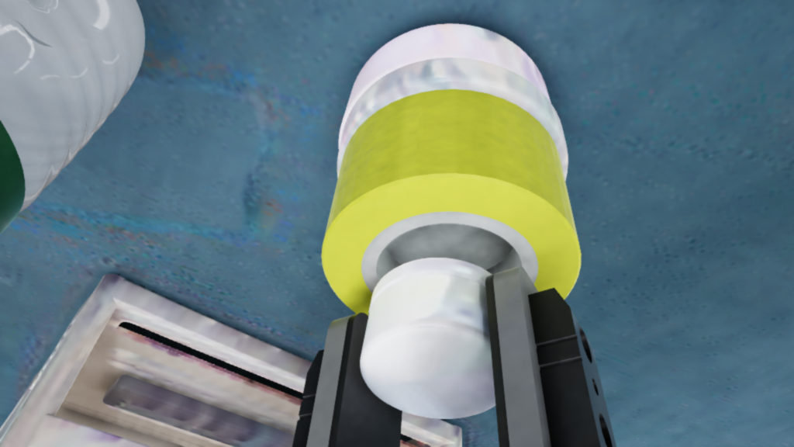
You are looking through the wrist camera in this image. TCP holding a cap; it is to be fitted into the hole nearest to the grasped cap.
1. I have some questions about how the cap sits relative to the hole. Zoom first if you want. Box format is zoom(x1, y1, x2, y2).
zoom(300, 110, 620, 430)
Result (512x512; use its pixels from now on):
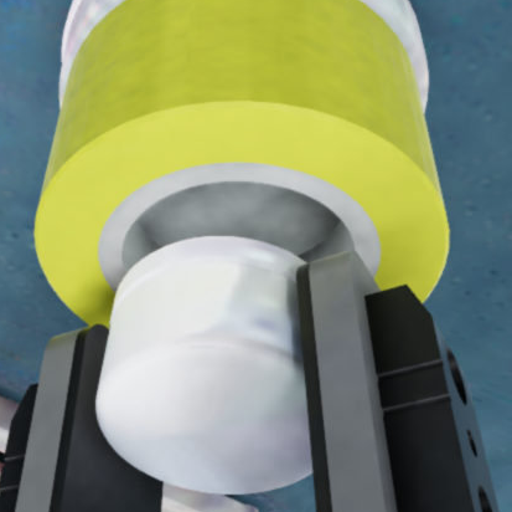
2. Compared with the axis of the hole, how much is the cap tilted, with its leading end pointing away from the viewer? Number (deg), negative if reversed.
6
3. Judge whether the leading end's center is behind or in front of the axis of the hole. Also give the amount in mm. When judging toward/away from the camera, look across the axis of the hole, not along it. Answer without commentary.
4.4 mm behind
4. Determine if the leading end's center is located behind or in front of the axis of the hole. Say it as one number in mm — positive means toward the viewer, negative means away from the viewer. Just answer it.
-4.4
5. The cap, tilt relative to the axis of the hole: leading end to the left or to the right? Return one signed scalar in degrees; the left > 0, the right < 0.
-1
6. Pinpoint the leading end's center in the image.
(224, 311)
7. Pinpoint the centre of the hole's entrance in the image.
(236, 261)
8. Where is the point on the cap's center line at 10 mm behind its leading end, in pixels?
(220, 370)
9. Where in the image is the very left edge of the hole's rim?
(121, 258)
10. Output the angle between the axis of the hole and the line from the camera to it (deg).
51
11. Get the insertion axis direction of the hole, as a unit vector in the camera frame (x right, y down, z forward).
[0.07, -0.71, 0.70]
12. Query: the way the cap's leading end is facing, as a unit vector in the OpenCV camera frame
[0.10, -0.64, 0.76]
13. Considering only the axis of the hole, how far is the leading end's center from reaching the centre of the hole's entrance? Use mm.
5.4 mm
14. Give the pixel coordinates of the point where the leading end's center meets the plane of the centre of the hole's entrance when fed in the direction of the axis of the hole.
(224, 280)
